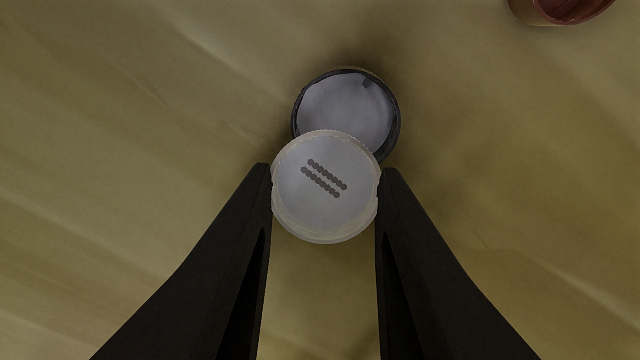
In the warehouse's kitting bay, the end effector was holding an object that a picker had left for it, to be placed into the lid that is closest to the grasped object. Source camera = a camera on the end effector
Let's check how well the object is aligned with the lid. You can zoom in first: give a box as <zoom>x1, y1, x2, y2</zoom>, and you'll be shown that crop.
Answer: <zoom>210, 0, 440, 230</zoom>
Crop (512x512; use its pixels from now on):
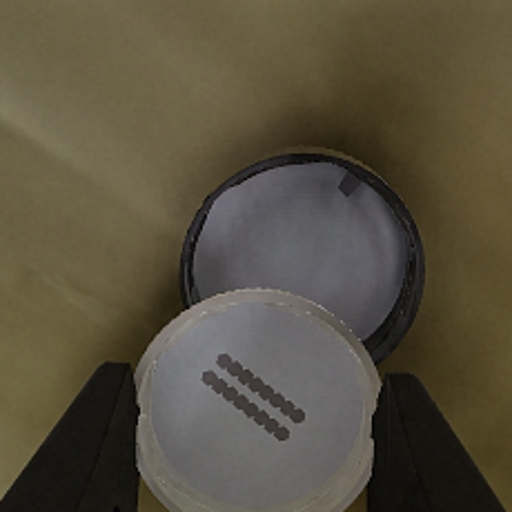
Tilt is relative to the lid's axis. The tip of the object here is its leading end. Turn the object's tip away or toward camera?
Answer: toward
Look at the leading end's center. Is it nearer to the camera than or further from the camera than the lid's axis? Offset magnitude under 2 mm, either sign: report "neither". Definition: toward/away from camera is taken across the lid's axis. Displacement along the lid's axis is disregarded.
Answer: further
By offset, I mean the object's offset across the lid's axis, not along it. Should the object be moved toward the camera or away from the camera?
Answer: toward the camera
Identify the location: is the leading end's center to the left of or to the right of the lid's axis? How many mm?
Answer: left, 6.9 mm
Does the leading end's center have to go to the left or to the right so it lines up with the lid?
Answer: right
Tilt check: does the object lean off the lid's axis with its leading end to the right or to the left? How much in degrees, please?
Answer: left, 2°
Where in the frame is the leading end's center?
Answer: (256, 403)
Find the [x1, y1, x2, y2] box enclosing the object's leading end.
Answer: [142, 287, 371, 511]
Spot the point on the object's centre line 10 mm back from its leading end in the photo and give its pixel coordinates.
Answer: (255, 420)
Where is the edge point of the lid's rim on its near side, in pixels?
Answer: (301, 159)
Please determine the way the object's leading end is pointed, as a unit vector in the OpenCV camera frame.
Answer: [0.02, -0.20, 0.98]
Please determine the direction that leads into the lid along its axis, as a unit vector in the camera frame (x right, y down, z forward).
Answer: [0.04, -0.44, 0.90]
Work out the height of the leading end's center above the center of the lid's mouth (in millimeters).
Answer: 36.7 mm
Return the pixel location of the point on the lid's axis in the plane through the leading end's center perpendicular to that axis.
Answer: (309, 364)
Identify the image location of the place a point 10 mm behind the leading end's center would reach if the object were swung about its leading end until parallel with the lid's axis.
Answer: (253, 440)
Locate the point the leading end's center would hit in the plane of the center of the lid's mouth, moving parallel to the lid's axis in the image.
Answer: (262, 312)
